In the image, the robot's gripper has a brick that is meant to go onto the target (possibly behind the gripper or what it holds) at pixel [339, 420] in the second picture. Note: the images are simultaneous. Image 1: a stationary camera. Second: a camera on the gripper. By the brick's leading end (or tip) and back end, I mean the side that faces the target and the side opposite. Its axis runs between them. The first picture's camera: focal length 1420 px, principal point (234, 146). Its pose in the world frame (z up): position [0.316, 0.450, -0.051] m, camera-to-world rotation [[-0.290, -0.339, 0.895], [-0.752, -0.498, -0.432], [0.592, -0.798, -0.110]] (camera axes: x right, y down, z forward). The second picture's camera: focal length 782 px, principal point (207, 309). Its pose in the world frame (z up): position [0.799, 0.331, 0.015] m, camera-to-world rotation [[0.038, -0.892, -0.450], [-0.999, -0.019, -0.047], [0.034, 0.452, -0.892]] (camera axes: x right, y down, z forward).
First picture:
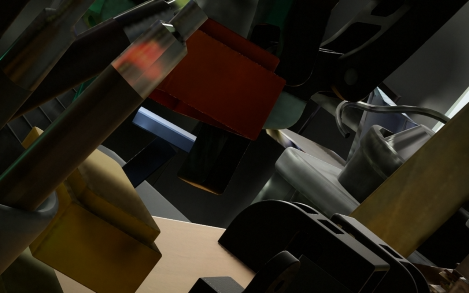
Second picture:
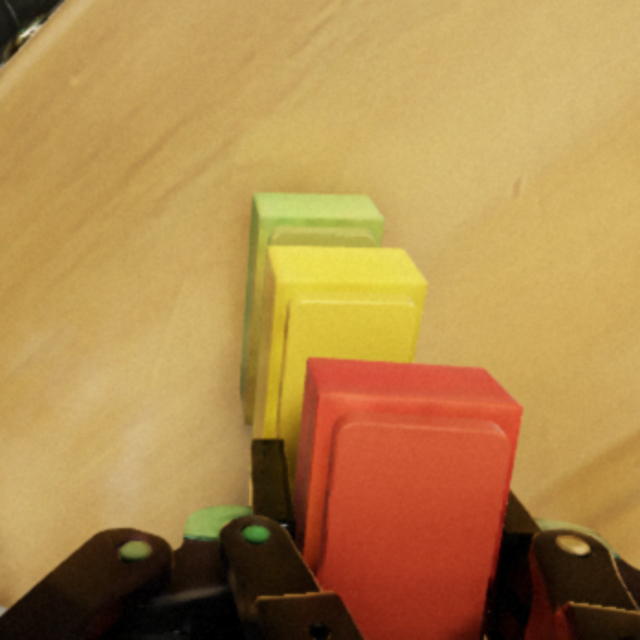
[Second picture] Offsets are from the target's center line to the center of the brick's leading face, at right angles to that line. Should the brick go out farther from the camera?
No
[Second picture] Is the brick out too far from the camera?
Yes
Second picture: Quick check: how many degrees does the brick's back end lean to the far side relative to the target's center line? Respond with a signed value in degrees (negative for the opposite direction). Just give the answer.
-13
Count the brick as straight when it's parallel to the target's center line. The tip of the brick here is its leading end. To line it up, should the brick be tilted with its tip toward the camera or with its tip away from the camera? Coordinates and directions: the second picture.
Tilt it 13° with its tip toward the camera.
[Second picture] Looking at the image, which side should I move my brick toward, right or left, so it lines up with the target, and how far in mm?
Left, 0.8 mm
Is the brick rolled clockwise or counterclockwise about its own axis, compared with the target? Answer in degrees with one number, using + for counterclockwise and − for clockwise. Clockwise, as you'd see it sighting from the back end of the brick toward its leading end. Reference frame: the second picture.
-1
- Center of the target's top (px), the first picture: (104, 174)
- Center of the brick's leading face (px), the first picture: (169, 101)
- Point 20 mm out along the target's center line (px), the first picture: (144, 120)
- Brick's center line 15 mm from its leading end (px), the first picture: (192, 56)
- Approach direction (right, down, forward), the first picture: [-0.59, 0.80, 0.11]
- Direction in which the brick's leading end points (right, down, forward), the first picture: [-0.46, 0.89, -0.05]
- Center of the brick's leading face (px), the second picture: (376, 521)
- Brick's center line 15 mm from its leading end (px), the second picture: (391, 566)
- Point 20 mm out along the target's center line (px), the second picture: (358, 479)
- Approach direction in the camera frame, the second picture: [-0.03, -0.45, 0.89]
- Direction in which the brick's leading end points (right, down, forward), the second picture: [0.03, -0.25, 0.97]
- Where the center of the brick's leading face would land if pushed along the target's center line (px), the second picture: (346, 430)
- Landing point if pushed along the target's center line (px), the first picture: (111, 180)
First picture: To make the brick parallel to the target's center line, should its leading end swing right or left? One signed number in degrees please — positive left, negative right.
+9
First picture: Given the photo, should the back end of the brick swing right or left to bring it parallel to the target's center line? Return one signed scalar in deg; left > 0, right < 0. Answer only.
-9
